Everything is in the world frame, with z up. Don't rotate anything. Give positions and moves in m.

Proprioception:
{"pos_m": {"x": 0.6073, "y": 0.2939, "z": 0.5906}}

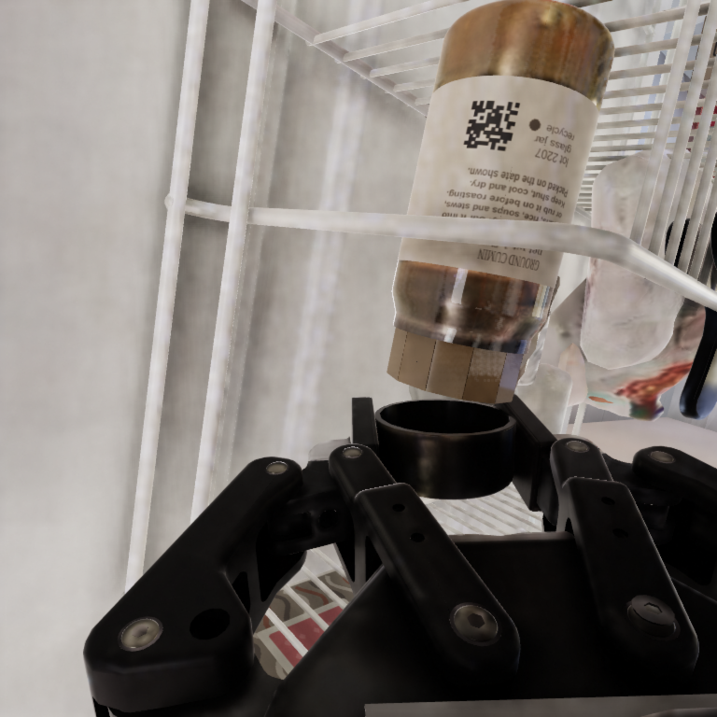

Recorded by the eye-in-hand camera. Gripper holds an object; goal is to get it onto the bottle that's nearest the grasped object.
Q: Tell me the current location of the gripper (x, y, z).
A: {"x": 0.6073, "y": 0.2939, "z": 0.5906}
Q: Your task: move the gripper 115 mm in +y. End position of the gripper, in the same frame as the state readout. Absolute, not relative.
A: {"x": 0.6073, "y": 0.4089, "z": 0.5906}
